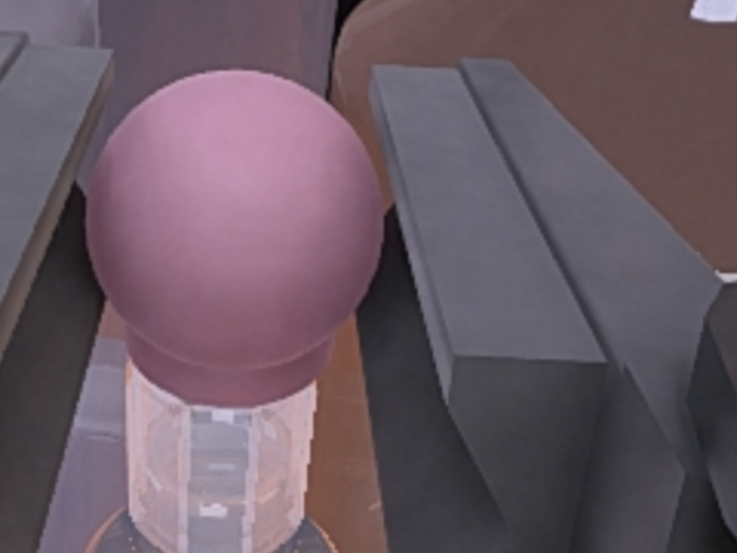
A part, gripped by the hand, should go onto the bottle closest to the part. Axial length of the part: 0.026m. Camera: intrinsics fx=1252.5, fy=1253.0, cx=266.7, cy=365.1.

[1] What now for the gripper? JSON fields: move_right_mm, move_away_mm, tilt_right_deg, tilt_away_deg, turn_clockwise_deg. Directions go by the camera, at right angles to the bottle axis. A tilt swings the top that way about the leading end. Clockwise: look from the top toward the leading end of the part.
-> {"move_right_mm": -0.4, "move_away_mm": -0.1, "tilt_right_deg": 0, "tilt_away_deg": 0, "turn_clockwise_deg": 0}
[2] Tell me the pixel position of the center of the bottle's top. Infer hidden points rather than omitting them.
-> x=224, y=351
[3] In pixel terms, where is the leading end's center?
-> x=229, y=337
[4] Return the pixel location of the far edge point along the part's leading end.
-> x=232, y=273
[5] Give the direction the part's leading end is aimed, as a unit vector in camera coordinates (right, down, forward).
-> [-0.06, 0.74, 0.67]
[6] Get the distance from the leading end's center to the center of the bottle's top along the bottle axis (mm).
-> 1.7 mm
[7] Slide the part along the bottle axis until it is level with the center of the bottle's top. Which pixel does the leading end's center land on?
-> x=228, y=350
